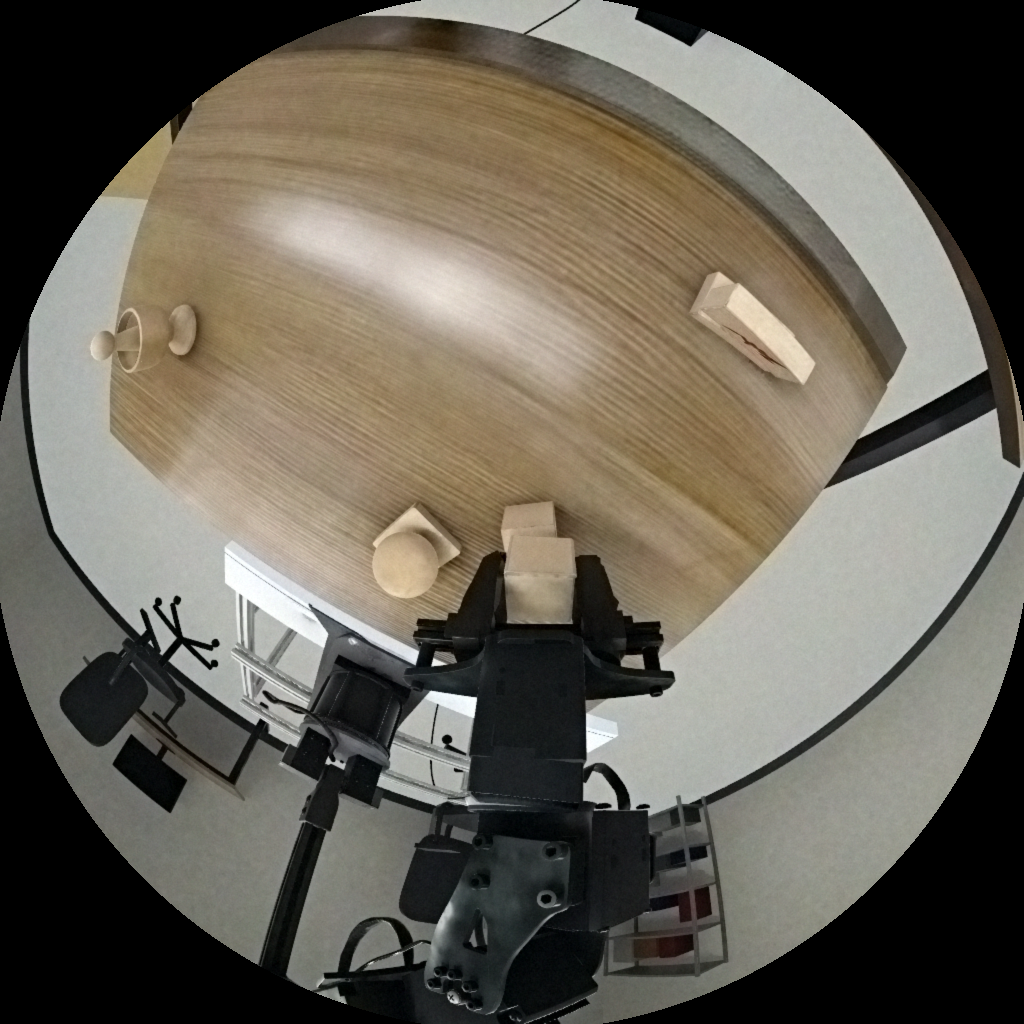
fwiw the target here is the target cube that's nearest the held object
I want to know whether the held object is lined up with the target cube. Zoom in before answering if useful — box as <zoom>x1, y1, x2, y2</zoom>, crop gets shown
<zoom>460, 470, 620, 630</zoom>
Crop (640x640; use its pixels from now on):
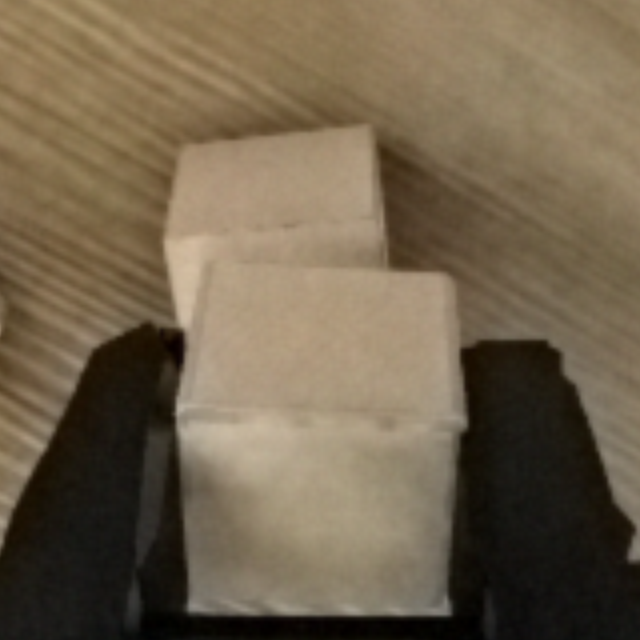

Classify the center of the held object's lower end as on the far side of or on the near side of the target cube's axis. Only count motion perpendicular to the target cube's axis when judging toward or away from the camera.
near side

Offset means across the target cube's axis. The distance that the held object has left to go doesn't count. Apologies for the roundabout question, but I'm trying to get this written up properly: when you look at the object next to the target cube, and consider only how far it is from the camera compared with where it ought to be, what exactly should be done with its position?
Move it farther from the camera

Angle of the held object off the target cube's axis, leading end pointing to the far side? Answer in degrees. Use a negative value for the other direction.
-1

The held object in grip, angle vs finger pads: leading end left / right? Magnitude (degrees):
0°

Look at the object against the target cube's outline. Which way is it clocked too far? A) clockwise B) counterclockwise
A
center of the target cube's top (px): (283, 315)
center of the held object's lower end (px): (323, 366)
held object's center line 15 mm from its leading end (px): (320, 442)
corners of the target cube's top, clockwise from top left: (159, 239), (379, 215), (400, 386), (195, 406)
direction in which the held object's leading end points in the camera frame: [0.09, -0.48, 0.87]
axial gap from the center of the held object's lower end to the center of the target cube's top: 21.1 mm
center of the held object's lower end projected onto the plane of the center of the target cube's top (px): (324, 279)
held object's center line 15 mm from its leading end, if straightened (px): (322, 440)
